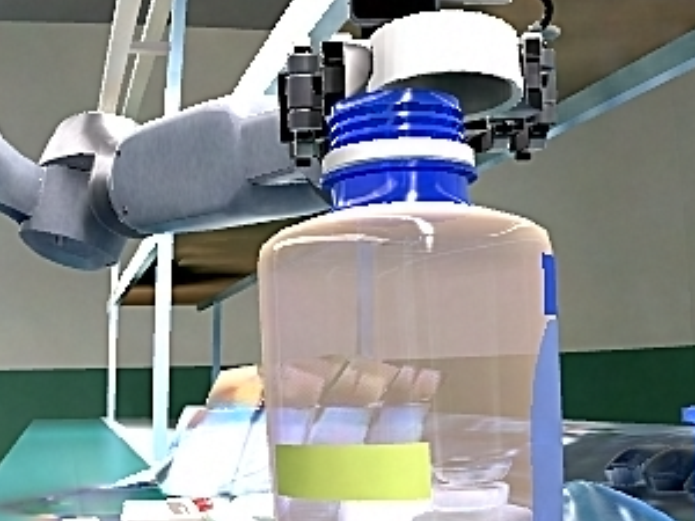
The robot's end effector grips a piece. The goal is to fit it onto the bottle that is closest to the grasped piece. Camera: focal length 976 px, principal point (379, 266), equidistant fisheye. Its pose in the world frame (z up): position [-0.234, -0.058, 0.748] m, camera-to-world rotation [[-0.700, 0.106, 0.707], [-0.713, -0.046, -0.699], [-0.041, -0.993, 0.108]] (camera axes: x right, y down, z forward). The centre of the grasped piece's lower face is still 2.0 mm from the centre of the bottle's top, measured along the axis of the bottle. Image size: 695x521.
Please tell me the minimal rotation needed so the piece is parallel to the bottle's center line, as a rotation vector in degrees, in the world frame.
[-3, -3, 0]

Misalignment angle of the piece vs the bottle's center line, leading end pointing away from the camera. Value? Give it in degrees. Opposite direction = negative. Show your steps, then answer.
Leading end at (446, 99)
10 mm back along its center line: (443, 60)
If it were straight, that would be at (443, 59)
The difference has a component of 0.9 px away from the camera
At about 1.29 px/mm, that's 0.9 / 1.29 = 0.7 mm
Its top leans asin(0.7 / 10) = 4° that way, so its leading end points towards the camera
Answer: -4

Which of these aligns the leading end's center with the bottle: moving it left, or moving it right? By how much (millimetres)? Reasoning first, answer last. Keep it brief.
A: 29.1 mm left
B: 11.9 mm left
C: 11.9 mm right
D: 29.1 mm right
Leading end at (446, 99), bottle at (395, 106)
Gap along the axis ≈ 2.0 mm
Pushed straight on, it lands at (446, 107)
Its miss has a component of 50.9 px right
Scale that way ≈ 4.26 px/mm
Offset = 50.9 / 4.26 = 11.9 mm
Answer: B

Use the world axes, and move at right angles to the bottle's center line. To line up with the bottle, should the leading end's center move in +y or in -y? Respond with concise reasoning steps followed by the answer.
Move right ≈ -11.9 mm, along [-0.74, -0.67, 0.00]
Move away from the camera ≈ -3.1 mm, along [0.67, -0.74, 0.00]
y: -11.9 × -0.67 + -3.1 × -0.74 = 10.3 mm
Answer: +y

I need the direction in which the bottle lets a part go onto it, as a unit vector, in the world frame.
[0.00, 0.00, -1.00]

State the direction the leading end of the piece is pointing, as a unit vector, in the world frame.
[-0.05, 0.05, -1.00]
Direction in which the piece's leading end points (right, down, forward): [0.04, 0.98, -0.18]
